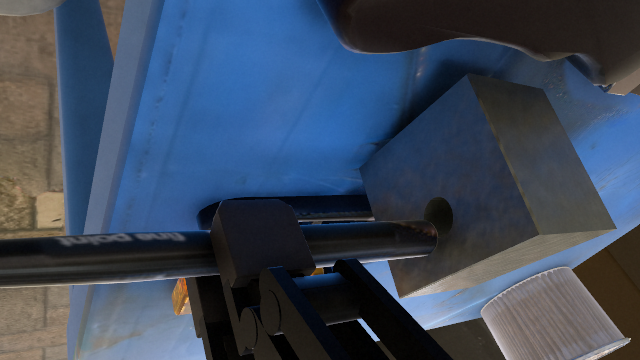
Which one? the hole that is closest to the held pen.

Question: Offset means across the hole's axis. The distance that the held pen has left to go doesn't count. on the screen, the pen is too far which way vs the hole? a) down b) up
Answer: a
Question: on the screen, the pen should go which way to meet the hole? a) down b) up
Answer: b
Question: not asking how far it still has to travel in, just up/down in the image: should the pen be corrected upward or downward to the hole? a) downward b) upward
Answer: b
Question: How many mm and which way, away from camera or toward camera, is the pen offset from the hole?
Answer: 3 mm away from the camera.
